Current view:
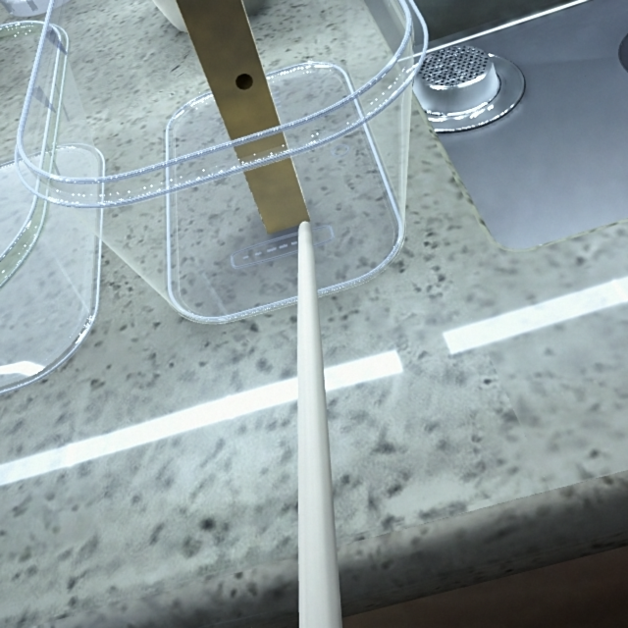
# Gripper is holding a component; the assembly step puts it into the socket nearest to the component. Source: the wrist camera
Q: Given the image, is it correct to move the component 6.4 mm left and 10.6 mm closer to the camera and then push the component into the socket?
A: Not yet. Swing the component's tail end 8 deg right and 10 deg farther from the camera, pivoting on its leading end. Then make that move, and slide it straight in.
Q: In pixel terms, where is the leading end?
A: [305, 224]
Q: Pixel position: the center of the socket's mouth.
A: [244, 81]
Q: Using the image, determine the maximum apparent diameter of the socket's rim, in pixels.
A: 18
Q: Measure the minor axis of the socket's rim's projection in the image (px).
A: 16
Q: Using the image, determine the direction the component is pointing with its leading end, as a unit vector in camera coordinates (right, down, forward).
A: [-0.03, -0.65, 0.76]
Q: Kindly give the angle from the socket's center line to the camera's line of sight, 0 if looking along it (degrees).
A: 29
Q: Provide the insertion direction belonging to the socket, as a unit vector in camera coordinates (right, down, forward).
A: [-0.20, -0.74, 0.65]
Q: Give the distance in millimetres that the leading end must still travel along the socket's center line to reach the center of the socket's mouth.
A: 61.9 mm
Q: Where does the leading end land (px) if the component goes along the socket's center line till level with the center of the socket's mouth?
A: [270, 105]
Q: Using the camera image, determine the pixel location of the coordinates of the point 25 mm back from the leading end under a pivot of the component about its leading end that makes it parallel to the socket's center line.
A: [323, 289]
